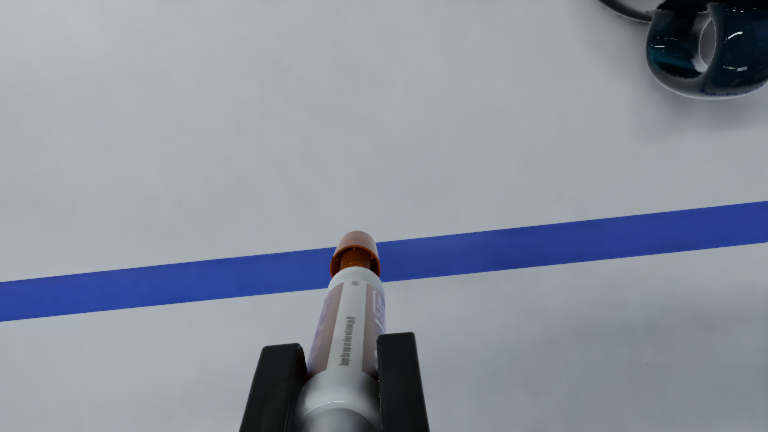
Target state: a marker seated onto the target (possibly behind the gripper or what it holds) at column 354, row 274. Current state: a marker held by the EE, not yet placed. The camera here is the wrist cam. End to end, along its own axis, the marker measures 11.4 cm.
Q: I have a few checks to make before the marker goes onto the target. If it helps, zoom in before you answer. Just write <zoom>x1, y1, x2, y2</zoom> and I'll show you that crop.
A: <zoom>280, 220, 440, 380</zoom>
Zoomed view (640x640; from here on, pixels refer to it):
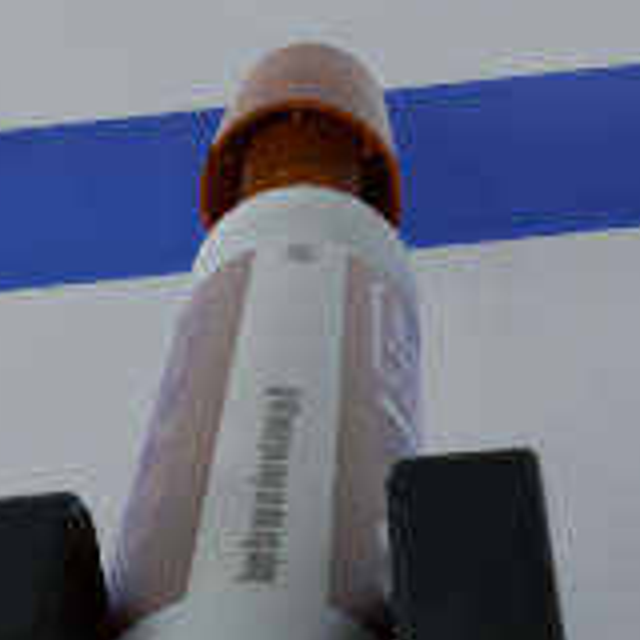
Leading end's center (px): (303, 295)
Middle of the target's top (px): (298, 219)
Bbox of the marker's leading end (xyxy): [189, 184, 417, 405]
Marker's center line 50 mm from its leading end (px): (277, 527)
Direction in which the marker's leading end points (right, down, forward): [-0.02, -0.14, 0.99]
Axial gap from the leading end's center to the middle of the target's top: 25 mm
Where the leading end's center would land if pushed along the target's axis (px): (316, 180)

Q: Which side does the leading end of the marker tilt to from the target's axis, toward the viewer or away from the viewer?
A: Away

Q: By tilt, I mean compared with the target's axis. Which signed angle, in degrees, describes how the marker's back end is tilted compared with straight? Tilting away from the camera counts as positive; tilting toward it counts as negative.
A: -8°

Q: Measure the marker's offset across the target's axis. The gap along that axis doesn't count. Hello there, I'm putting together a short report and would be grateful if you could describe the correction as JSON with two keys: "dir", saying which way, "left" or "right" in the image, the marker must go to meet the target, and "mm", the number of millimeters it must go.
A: {"dir": "left", "mm": 1}

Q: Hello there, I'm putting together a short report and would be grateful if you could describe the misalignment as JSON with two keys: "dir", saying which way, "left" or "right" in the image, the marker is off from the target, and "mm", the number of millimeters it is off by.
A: {"dir": "right", "mm": 1}

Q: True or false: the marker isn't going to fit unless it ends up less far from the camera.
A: False

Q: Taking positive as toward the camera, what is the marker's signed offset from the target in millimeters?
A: +4 mm
